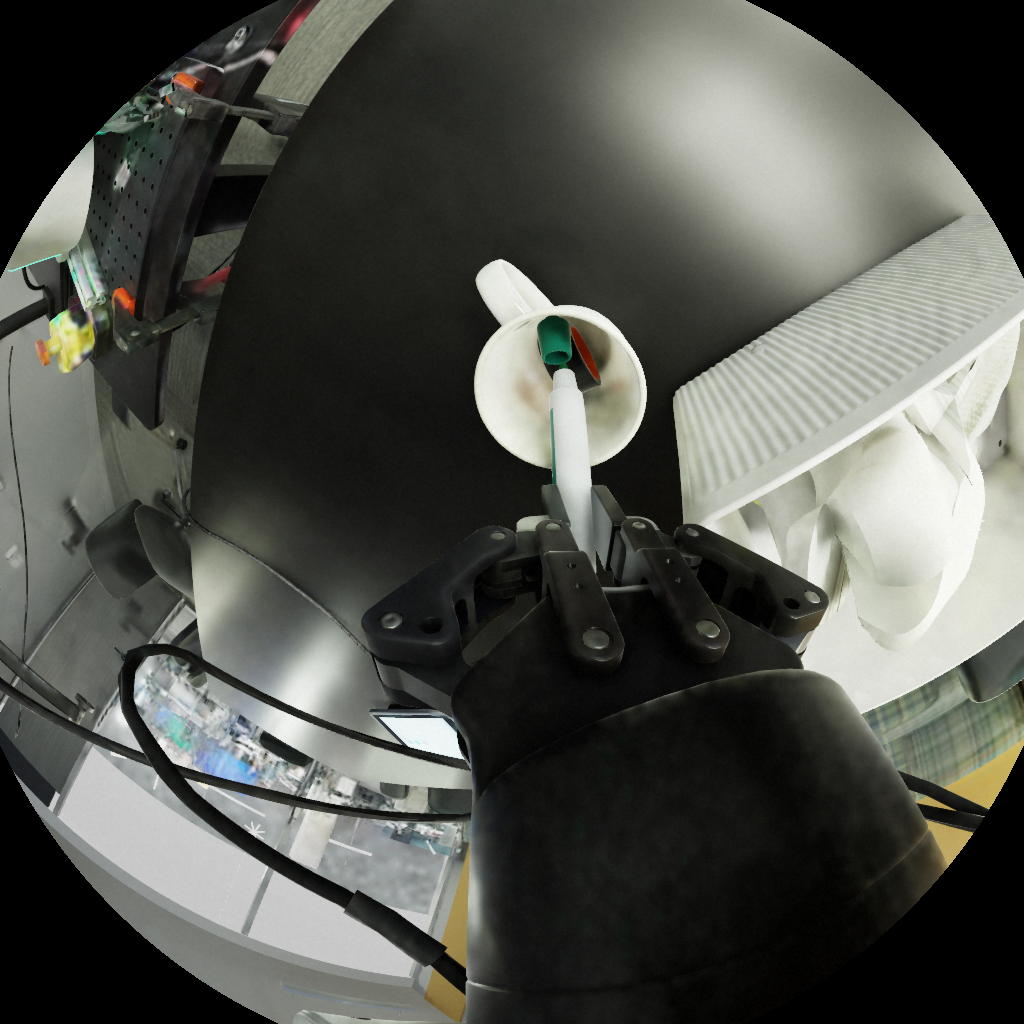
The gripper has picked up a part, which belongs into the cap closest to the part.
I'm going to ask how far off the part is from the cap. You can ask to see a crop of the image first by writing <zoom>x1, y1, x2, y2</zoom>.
<zoom>520, 310, 650, 440</zoom>
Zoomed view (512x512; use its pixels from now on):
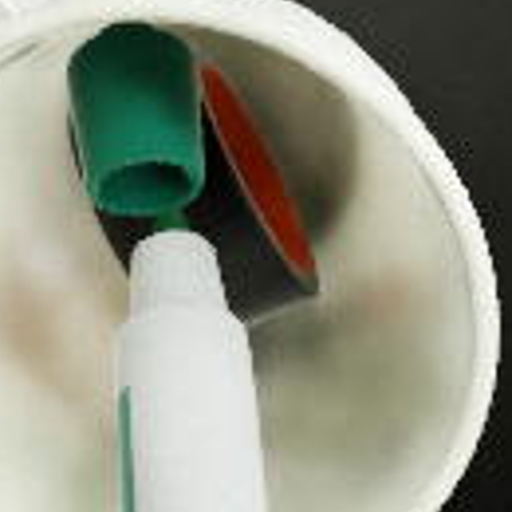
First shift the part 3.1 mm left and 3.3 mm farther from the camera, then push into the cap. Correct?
Not yet. Swing the part's rear end 7° farther from the camera, pivoting on its leading end. Then make that move, and slide it straight in.
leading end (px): (169, 214)
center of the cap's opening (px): (145, 188)
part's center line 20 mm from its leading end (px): (179, 332)
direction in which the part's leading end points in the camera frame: [0.00, -0.95, 0.30]
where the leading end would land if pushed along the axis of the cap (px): (166, 174)
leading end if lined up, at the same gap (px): (148, 228)
